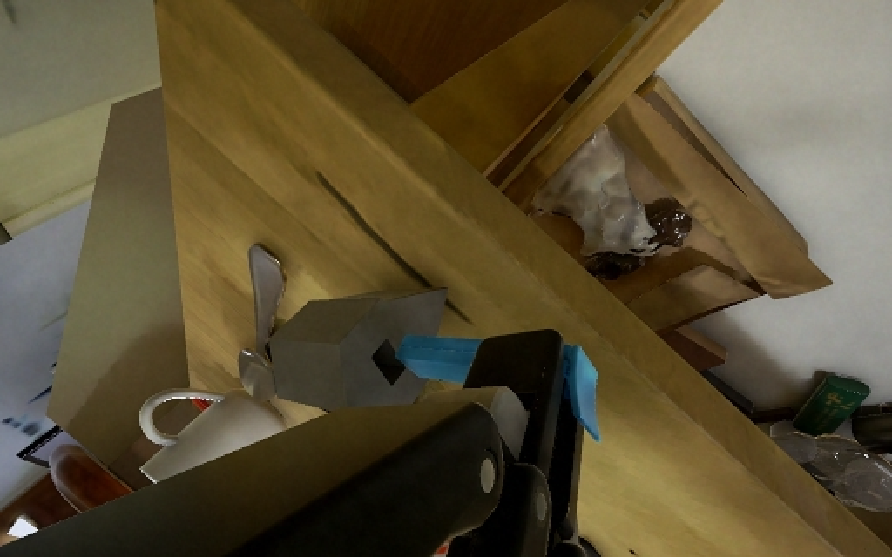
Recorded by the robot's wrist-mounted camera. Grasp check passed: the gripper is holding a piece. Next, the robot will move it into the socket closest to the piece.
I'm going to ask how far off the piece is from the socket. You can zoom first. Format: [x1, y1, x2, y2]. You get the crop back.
[380, 260, 560, 440]
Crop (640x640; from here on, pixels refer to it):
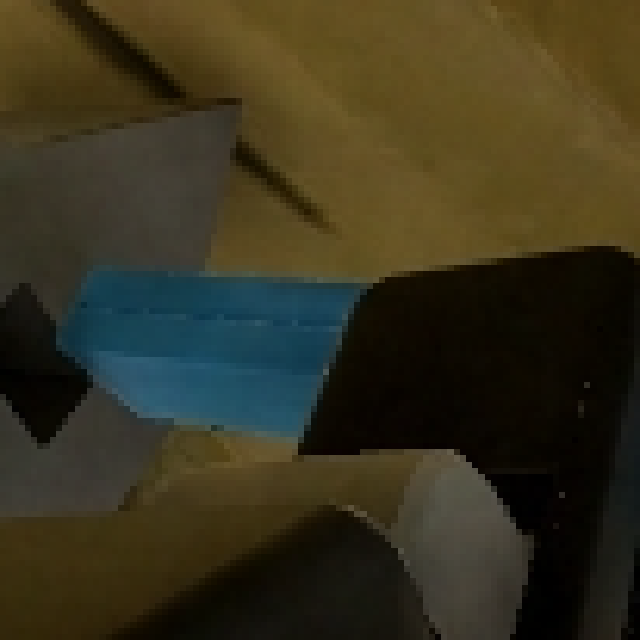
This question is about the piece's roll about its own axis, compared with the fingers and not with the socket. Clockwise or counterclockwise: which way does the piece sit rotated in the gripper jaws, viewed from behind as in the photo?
Counterclockwise
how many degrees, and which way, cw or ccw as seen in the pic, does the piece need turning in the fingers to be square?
14.8° cw
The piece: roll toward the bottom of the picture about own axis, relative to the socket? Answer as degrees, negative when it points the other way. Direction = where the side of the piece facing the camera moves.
14.1
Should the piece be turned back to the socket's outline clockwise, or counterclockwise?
clockwise
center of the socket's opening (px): [33, 365]
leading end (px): [114, 342]
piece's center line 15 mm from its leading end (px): [244, 355]
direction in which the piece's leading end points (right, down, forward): [-0.76, 0.04, 0.65]
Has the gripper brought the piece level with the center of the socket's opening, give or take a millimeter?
no
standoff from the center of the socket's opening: 10.3 mm
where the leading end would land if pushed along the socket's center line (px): [36, 335]
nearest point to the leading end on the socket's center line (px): [112, 373]
